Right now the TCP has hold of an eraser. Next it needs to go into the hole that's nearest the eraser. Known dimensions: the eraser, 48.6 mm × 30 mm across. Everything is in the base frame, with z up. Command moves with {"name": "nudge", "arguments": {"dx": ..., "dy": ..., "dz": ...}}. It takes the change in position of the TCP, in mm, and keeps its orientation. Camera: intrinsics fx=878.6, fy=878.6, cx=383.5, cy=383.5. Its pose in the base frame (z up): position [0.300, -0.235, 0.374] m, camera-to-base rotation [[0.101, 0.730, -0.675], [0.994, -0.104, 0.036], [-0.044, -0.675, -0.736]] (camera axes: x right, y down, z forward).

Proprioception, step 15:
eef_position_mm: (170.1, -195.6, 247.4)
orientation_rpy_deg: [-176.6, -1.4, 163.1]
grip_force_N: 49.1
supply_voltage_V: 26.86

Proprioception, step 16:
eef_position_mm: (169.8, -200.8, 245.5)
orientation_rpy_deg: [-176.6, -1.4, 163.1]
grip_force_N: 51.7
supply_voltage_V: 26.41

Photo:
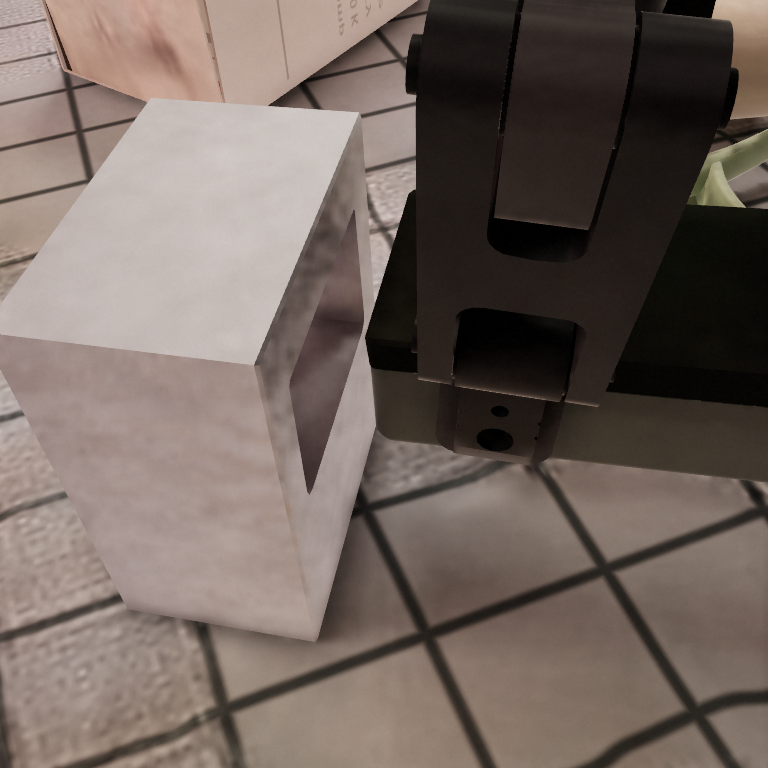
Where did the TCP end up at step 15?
(170.1, -195.6, 247.4)
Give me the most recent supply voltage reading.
26.41 V
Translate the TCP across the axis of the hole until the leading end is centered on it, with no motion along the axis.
{"name": "nudge", "arguments": {"dx": 9.0, "dy": -2.8, "dz": -4.2}}
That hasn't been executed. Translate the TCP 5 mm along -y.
{"name": "nudge", "arguments": {"dx": 0.0, "dy": -5.0, "dz": 0.0}}
